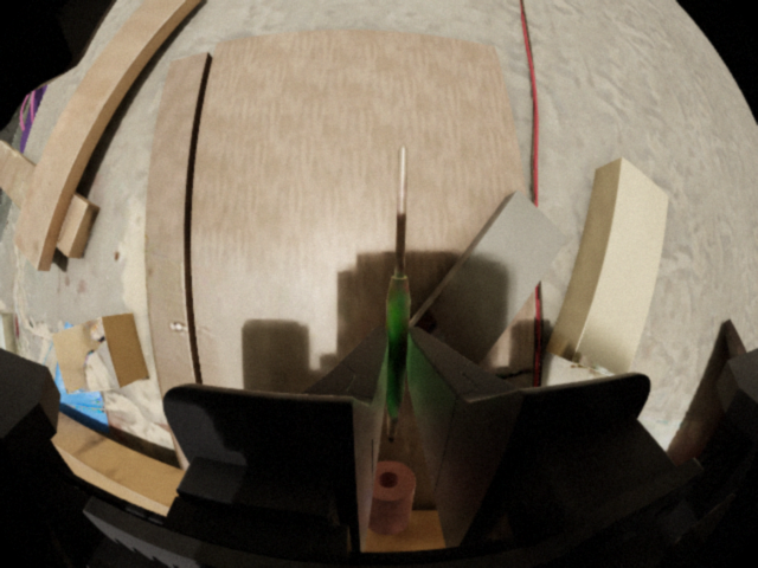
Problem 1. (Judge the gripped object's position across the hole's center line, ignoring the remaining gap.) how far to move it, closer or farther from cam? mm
farther, 2.4 mm
